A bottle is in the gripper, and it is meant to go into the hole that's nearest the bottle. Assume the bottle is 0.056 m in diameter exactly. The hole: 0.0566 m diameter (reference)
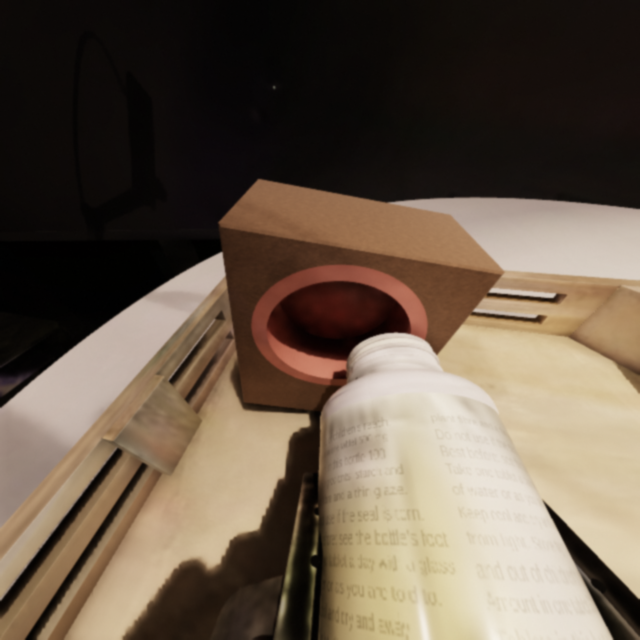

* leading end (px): (389,360)
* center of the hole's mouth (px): (337,340)
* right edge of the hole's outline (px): (410,333)
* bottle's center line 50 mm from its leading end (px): (420,511)
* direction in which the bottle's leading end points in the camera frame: [0.04, -0.69, 0.72]
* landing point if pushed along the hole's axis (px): (388,357)
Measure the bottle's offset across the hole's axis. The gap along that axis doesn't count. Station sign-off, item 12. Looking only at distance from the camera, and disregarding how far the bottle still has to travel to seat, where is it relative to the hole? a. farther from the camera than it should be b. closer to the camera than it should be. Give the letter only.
a
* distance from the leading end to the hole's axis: 24.5 mm
